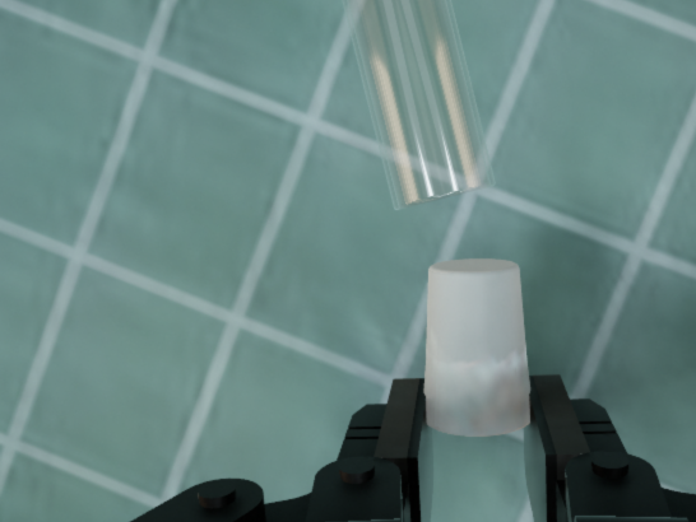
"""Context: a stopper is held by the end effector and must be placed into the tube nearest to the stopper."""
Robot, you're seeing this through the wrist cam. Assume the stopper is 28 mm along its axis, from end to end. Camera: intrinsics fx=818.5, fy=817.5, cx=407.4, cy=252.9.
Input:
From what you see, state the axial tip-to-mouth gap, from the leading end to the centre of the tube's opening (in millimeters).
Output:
13 mm
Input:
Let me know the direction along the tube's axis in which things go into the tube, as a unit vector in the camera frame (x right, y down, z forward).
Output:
[-0.24, -0.97, -0.05]
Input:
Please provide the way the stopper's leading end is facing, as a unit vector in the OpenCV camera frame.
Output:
[-0.04, -0.99, -0.13]
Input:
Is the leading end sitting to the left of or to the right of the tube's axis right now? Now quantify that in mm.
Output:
right, 2 mm
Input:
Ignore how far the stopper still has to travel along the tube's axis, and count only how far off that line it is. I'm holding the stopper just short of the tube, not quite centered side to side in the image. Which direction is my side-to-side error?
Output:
Rightward.
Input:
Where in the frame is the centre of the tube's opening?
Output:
(444, 197)
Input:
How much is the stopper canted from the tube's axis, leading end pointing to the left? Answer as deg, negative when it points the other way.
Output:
-12
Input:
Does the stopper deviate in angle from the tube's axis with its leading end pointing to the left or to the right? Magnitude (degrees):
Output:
right, 12°
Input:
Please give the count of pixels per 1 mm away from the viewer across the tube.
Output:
0.0
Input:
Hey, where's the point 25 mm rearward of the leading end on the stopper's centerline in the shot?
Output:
(477, 402)
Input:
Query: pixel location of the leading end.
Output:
(473, 264)
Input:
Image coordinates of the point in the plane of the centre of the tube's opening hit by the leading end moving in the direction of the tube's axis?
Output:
(456, 194)
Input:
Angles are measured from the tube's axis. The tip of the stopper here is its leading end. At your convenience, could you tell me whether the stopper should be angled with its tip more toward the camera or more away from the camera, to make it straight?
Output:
Away
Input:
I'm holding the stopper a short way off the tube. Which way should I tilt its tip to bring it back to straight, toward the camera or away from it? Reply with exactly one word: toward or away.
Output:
away
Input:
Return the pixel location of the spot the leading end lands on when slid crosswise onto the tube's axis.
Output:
(460, 261)
